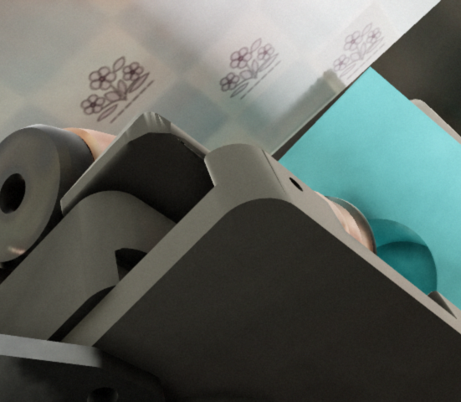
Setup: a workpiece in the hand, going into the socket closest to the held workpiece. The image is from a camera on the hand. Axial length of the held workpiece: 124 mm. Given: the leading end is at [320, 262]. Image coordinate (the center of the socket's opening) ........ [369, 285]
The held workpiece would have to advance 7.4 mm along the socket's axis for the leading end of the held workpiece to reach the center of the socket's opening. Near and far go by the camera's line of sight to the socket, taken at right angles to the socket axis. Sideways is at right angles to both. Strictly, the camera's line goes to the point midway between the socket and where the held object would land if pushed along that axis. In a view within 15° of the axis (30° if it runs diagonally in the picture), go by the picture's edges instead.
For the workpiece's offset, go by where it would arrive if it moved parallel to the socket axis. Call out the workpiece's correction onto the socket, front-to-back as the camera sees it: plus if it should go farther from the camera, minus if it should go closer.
-17 mm
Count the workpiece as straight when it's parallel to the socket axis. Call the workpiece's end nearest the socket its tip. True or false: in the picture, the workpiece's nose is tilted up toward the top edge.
True
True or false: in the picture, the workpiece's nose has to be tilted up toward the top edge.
False
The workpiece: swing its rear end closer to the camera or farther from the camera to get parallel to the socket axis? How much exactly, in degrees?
closer, 5°
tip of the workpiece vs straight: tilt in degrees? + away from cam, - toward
-5°
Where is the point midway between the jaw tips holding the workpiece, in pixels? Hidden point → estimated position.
[107, 183]
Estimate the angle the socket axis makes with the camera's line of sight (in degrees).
23°
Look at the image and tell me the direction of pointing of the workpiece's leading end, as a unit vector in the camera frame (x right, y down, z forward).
[0.54, 0.19, 0.82]
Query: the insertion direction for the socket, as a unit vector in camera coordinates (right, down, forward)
[0.40, 0.30, 0.87]
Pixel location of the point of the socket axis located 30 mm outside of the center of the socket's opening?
[337, 266]
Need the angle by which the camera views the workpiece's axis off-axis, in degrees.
33°
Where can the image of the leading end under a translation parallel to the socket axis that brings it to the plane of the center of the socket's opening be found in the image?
[328, 267]
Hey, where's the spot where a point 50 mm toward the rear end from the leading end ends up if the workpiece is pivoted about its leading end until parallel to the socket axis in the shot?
[253, 224]
